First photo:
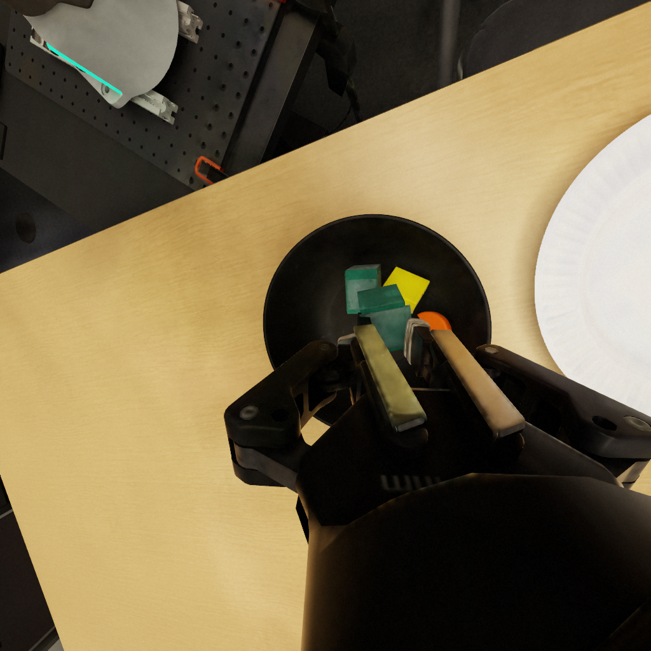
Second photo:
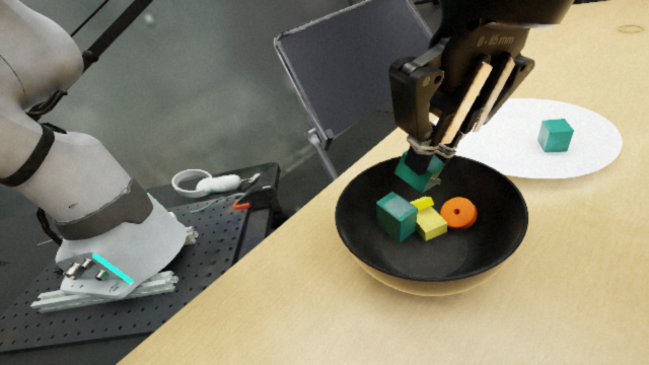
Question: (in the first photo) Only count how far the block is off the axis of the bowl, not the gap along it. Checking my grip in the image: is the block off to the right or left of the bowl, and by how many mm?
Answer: Right, 13.4 mm
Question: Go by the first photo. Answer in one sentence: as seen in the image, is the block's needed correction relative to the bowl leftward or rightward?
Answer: Its needed correction is leftward.
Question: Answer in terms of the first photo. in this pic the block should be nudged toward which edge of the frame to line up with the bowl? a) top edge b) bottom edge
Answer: b
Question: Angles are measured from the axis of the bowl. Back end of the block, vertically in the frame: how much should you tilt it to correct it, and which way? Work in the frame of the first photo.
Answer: 19.6°, up
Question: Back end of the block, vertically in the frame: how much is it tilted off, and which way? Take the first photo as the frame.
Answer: 19.6°, down
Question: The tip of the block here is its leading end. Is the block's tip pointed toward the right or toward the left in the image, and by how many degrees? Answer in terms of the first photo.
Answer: Toward the left, 13.8°
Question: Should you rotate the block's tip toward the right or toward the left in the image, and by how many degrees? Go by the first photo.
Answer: Toward the right, 13.8°
